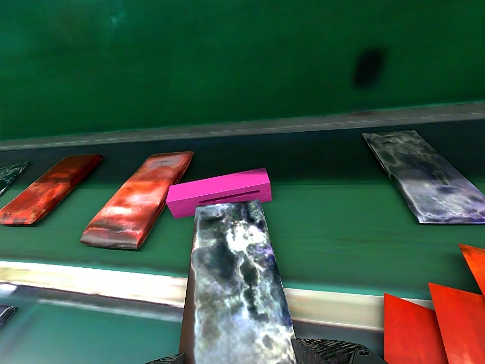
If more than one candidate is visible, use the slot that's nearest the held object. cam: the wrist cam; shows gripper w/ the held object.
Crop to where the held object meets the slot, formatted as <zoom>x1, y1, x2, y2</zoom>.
<zoom>60, 84, 340, 364</zoom>
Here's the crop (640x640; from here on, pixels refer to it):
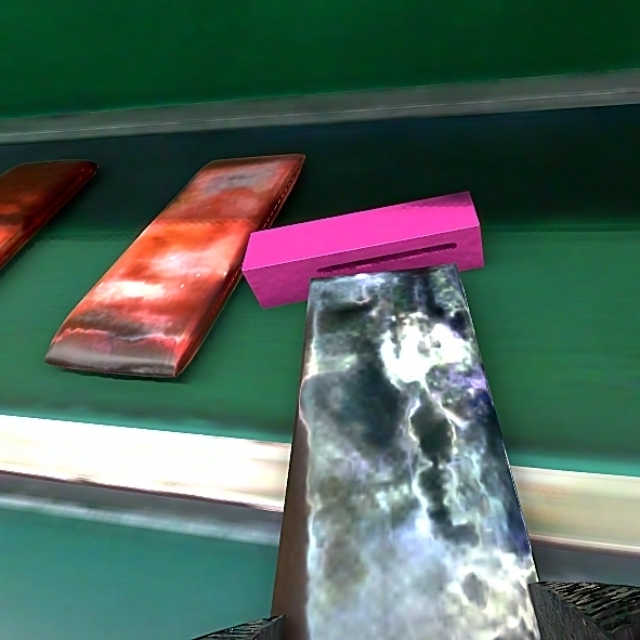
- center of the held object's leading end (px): (384, 271)
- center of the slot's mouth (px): (386, 259)
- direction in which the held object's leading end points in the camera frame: [-0.10, -0.58, 0.81]
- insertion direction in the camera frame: [-0.10, -0.62, 0.78]
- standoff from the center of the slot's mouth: 11.6 mm
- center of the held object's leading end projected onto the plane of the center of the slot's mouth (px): (383, 256)
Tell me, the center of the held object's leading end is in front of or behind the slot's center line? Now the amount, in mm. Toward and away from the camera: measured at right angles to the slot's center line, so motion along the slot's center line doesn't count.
in front, 1.9 mm
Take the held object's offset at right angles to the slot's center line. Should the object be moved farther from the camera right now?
Yes
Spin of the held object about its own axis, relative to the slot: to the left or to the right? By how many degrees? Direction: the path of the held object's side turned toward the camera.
right, 7°
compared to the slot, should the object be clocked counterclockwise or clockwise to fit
counterclockwise
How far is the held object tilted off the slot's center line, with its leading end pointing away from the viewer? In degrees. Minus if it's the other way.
3
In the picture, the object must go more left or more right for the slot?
More right
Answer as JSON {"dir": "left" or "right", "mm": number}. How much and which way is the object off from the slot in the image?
{"dir": "left", "mm": 1.9}
